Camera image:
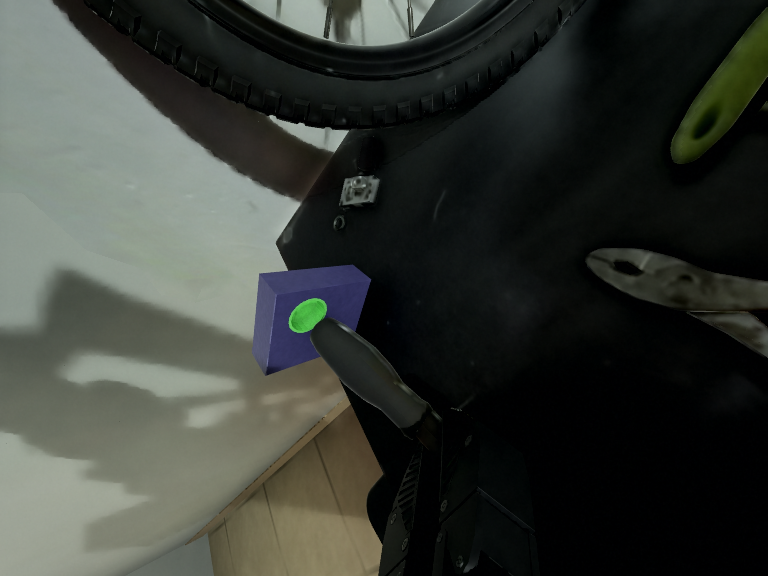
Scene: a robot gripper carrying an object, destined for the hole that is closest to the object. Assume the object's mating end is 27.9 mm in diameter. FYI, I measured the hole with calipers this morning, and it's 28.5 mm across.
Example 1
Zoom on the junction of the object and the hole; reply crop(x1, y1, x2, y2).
crop(270, 270, 440, 440)
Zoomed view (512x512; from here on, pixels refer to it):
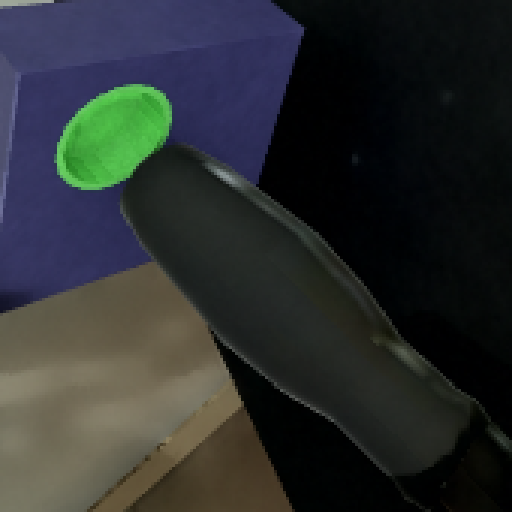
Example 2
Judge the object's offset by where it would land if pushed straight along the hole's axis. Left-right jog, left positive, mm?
1 mm
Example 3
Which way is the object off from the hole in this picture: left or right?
right
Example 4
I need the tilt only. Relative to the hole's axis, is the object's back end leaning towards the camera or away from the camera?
Away
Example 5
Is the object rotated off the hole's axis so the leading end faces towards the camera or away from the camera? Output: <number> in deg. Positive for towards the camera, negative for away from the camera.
+7
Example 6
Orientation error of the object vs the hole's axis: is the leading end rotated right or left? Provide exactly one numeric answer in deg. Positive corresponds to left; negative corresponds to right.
+3
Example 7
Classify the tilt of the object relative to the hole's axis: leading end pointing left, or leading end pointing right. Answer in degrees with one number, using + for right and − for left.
-3
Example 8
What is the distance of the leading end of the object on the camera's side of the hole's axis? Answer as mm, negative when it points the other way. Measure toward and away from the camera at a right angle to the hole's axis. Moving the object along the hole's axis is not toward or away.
-10
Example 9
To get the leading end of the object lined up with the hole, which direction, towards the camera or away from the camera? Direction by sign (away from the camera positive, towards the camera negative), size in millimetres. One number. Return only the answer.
-10
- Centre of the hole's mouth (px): (116, 138)
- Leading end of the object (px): (149, 169)
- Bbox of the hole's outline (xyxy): [64, 91, 164, 182]
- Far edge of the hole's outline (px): (139, 164)
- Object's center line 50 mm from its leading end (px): (275, 297)
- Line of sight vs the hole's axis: 49 degrees
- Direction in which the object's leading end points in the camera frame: [-0.71, -0.55, 0.44]
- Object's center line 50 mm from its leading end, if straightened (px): (260, 297)
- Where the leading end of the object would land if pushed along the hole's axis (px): (136, 154)
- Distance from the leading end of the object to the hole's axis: 10 mm
